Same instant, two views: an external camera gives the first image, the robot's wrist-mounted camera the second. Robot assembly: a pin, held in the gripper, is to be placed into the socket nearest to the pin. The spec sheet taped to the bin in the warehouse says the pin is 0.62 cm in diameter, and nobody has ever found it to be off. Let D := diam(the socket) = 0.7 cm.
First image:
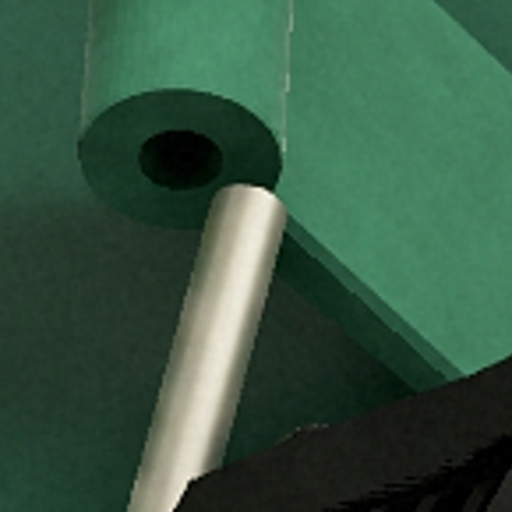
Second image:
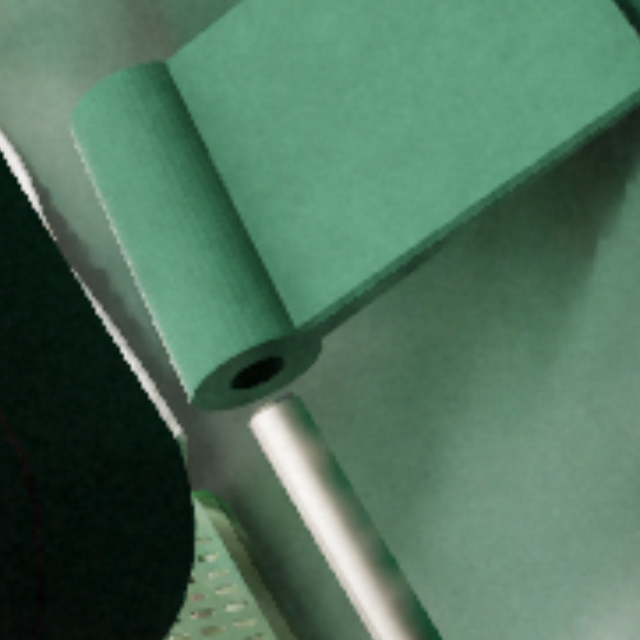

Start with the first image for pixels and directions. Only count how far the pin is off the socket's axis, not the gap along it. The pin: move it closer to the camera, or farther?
Farther

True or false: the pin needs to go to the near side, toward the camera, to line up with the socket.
False

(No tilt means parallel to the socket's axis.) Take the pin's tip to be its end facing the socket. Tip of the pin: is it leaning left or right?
Right.

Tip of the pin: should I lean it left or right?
Left.

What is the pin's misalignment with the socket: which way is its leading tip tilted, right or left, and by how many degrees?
Right, 9 degrees

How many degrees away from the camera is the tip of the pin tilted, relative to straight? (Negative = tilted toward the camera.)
-7°

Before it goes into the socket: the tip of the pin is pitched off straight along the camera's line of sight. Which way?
Toward the lens

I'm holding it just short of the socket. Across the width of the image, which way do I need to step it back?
To the left.

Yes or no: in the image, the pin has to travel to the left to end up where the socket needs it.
Yes

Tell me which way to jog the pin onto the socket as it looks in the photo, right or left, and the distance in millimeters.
Left, 5.8 millimeters
